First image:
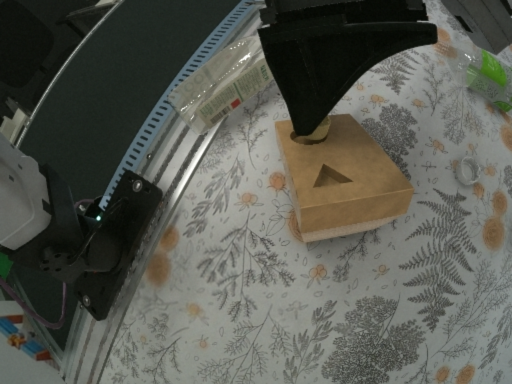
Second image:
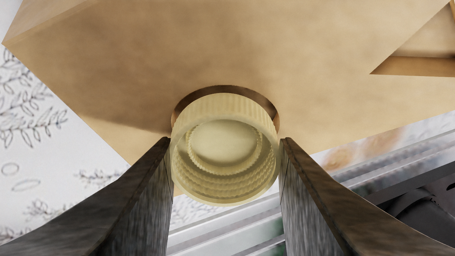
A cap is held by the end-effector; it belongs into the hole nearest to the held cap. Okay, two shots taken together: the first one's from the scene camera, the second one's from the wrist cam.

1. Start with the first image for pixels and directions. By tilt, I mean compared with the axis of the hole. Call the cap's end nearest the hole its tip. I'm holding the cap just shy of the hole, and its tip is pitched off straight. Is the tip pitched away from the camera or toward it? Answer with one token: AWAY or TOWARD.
AWAY

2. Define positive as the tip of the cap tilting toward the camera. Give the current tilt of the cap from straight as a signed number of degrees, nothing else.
-4.8

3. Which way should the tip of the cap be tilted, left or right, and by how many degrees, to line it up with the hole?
Right, 14.5 degrees

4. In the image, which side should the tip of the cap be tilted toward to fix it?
Right
